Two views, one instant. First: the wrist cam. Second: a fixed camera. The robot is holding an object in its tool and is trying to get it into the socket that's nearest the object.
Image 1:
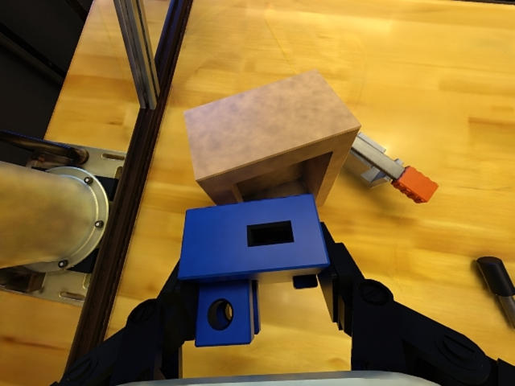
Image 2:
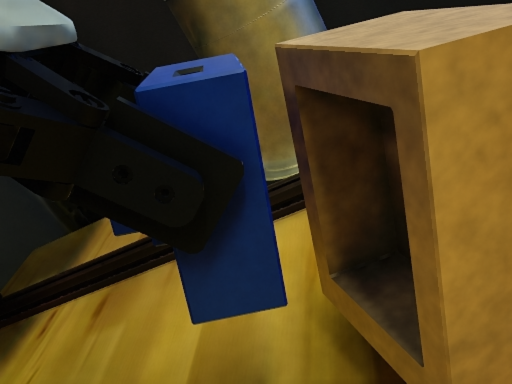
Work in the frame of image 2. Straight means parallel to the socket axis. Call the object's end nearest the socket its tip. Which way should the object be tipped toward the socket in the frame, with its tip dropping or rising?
rising
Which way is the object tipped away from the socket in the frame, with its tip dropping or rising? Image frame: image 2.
dropping
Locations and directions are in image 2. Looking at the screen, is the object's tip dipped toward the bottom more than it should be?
Yes
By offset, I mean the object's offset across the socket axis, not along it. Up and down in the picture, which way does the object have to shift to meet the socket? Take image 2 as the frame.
Down
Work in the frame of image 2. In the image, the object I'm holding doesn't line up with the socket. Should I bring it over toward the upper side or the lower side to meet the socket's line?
lower
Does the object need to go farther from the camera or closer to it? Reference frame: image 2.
Closer to the camera, by 16.1 mm.
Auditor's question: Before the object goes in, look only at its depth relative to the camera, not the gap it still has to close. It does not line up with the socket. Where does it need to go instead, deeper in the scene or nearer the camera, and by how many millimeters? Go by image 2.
Nearer the camera, 16.1 mm
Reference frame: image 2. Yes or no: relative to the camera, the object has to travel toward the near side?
Yes
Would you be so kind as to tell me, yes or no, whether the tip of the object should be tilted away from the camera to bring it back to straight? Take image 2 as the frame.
Yes
